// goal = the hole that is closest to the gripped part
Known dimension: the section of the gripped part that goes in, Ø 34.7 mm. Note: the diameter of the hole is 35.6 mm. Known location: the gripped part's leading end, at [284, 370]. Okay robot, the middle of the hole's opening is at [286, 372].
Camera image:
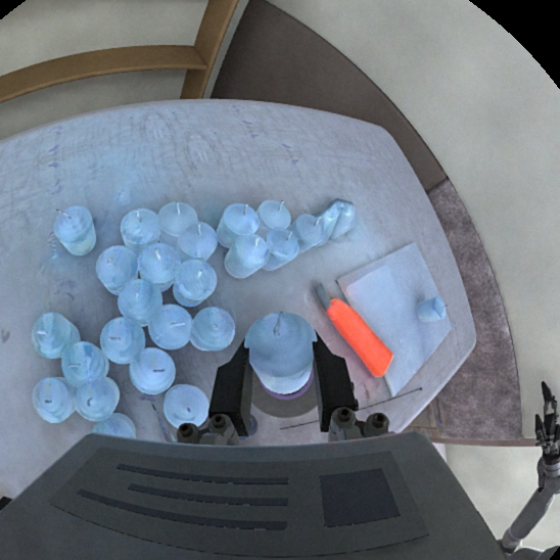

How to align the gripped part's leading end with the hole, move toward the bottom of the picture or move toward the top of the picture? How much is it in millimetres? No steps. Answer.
2.6 mm up
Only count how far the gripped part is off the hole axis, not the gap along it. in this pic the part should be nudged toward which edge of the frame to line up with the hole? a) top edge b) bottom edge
a
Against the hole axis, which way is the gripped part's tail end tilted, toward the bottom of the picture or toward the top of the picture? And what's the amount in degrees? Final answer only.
14 degrees up
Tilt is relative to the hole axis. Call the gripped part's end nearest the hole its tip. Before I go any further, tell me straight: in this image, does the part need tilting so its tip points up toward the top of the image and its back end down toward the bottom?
Yes
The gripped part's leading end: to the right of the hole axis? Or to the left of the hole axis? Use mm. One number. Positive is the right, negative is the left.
0.5
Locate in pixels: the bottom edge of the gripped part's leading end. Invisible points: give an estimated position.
[284, 394]
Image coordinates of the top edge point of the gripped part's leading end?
[284, 347]
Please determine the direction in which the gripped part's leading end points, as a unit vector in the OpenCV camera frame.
[0.18, 0.54, 0.83]
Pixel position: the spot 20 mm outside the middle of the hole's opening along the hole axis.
[284, 369]
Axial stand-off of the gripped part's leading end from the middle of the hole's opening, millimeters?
Can't tell exactly from nearly end-on: probably 15 to 37 mm. A side view would help.
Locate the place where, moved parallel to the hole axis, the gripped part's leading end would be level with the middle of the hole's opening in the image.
[286, 375]
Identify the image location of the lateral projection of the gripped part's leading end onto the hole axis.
[283, 366]
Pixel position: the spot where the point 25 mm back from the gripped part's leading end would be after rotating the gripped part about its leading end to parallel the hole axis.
[282, 364]
